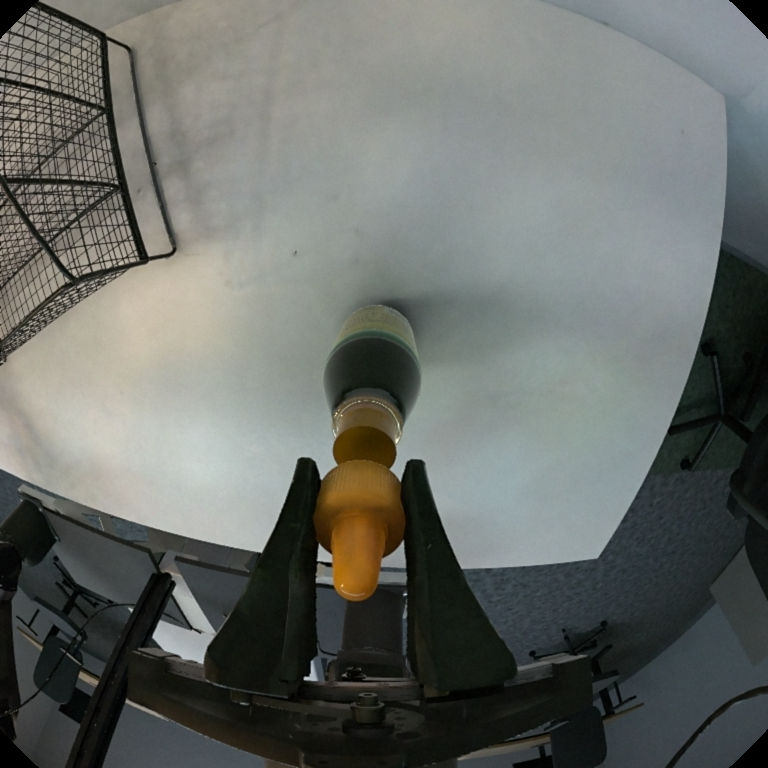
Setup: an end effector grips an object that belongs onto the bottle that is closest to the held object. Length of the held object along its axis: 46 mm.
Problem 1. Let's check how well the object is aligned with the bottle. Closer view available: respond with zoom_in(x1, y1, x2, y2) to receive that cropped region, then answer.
zoom_in(200, 340, 550, 690)
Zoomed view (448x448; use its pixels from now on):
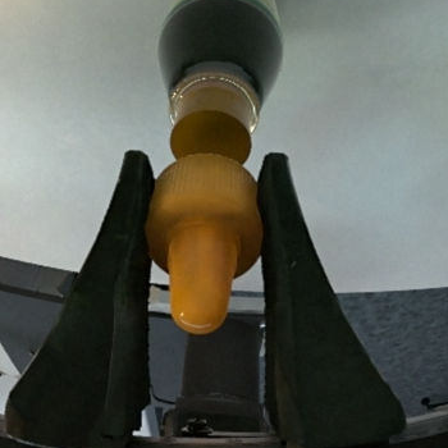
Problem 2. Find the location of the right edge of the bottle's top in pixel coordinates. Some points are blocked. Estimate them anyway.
(251, 149)
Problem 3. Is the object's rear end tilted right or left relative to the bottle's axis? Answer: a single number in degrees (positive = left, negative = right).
-0.7
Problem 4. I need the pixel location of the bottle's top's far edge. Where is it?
(207, 176)
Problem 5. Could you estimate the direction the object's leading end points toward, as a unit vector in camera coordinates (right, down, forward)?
[-0.02, -0.26, 0.97]
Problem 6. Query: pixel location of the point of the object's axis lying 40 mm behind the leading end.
(199, 303)
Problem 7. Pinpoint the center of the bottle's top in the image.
(210, 145)
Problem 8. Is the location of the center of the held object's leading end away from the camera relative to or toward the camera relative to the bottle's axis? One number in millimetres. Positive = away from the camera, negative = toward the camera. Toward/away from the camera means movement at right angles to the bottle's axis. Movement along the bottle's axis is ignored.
+6
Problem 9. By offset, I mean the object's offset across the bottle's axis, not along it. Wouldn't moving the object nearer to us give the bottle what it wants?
Yes
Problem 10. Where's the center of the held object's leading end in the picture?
(206, 201)
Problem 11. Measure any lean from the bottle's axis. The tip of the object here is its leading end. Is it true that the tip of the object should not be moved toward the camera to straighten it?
No
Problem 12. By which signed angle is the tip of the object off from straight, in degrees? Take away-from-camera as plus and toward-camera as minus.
+9.5°
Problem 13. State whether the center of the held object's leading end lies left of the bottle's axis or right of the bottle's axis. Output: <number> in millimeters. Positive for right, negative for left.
+1
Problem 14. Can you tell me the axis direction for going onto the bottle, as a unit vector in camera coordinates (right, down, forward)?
[0.01, -0.41, 0.91]
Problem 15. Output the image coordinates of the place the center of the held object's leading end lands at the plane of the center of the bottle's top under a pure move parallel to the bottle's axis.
(210, 161)
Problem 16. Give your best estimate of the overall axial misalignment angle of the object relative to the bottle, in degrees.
9.5°
